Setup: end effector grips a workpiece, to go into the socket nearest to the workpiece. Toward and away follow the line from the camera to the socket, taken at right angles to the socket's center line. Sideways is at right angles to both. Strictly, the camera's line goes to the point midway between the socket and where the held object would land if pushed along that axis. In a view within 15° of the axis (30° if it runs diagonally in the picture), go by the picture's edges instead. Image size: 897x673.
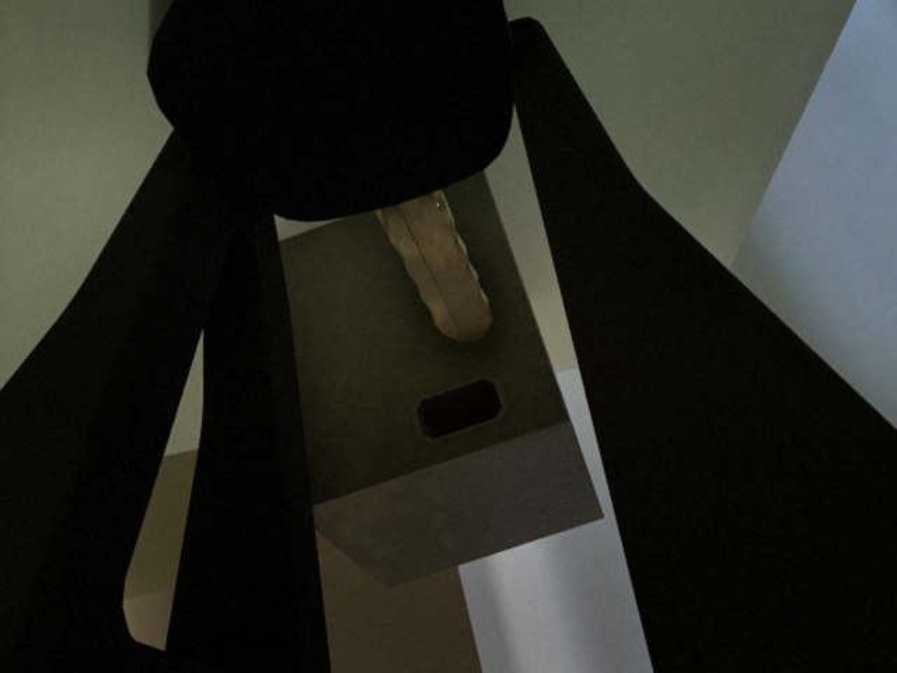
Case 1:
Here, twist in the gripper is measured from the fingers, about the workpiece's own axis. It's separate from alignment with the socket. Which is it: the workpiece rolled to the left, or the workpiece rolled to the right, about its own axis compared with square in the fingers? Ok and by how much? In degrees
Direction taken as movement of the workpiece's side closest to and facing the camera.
4° right
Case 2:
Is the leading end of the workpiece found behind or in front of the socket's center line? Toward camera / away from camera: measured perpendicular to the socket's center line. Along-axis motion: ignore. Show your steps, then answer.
Leading end at (472, 336), socket at (458, 408)
Gap along the axis ≈ 1.8 mm
Pushed straight in, it lands at (475, 341)
Its miss has a component of 51.9 px away from the viewer
Scale that way ≈ 6.14 px/mm
Offset = 51.9 / 6.14 = 8.5 mm
=> Behind
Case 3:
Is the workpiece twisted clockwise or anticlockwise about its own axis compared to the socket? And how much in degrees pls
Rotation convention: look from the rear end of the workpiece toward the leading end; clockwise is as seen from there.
4° clockwise
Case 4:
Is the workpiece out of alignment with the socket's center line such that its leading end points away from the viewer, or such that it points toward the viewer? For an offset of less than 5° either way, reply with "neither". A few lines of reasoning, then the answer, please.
If it were straight, the workpiece would be seen about 29° from end-on
It's seen about 31° from end-on
Its rear end leans 31 - 29 = 2° away from the viewer, so its leading end points toward the viewer
=> neither
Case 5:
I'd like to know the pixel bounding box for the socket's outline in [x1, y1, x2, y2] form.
[414, 376, 503, 441]
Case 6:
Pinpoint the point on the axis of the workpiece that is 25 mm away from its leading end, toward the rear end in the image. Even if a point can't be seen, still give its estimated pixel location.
(428, 241)
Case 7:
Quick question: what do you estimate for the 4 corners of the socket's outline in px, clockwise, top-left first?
(414, 402), (491, 376), (503, 415), (425, 441)
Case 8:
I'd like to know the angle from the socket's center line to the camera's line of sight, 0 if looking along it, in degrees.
26
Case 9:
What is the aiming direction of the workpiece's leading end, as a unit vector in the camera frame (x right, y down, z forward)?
[0.24, 0.47, 0.85]
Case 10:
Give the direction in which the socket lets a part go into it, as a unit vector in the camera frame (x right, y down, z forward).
[0.23, 0.44, 0.87]
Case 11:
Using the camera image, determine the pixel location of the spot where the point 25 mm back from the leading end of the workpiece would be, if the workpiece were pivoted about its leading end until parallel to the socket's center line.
(430, 247)
